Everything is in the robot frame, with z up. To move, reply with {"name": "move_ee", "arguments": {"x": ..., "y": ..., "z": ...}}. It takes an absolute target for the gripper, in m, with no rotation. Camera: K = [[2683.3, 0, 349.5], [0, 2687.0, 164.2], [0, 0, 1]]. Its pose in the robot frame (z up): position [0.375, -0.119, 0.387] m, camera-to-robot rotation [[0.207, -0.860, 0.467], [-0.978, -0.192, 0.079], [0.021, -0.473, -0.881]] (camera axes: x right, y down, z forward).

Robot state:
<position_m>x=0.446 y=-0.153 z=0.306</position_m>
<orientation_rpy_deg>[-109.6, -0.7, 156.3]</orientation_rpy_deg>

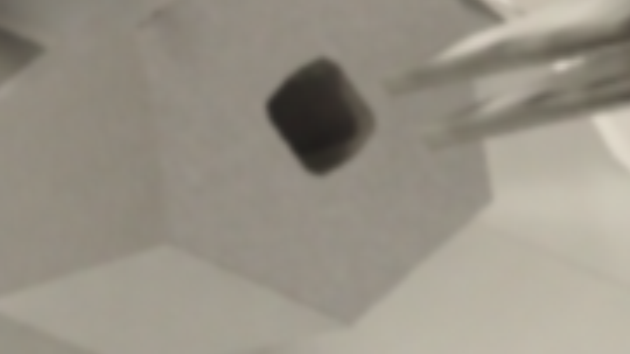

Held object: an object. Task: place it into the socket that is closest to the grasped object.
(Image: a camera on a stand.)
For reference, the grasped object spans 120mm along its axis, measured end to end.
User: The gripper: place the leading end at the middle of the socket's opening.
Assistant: {"name": "move_ee", "arguments": {"x": 0.460, "y": -0.144, "z": 0.277}}
